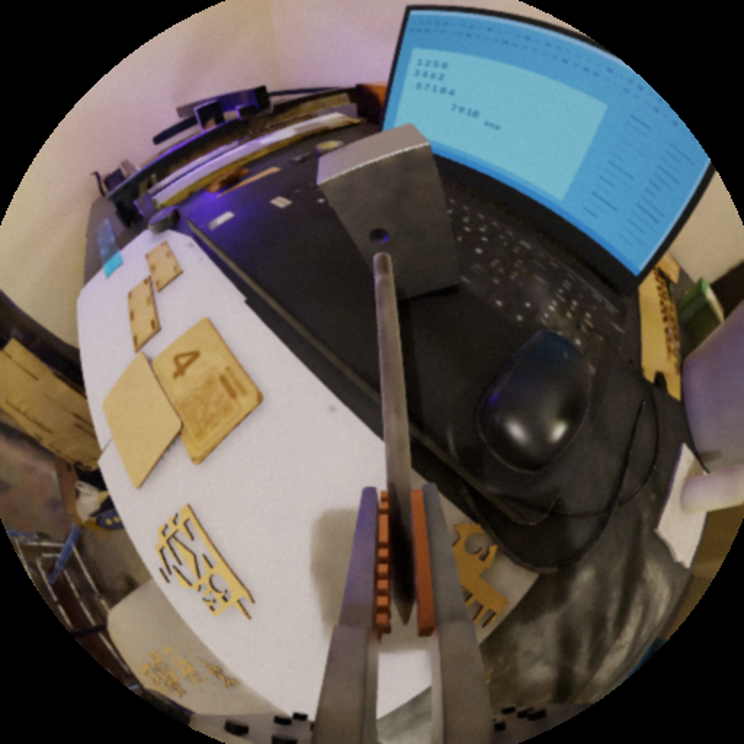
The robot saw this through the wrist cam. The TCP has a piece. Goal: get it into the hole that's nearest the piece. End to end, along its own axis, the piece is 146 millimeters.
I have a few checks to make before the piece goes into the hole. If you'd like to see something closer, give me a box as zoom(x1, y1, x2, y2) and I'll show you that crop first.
zoom(300, 190, 450, 340)
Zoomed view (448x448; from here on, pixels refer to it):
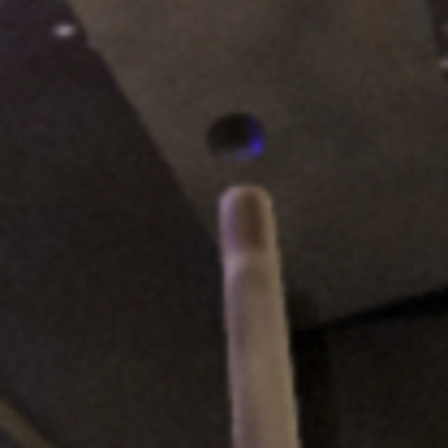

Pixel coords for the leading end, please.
[245, 203]

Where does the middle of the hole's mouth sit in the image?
[235, 138]

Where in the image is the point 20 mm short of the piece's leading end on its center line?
[254, 299]

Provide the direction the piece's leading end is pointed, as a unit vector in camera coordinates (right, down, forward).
[-0.04, -0.91, 0.40]

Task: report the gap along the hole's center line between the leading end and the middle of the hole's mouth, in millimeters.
17

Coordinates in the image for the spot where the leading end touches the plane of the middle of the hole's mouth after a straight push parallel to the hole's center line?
[231, 138]

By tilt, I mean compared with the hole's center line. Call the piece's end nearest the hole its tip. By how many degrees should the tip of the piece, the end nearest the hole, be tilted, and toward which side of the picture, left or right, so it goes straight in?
4° to the left
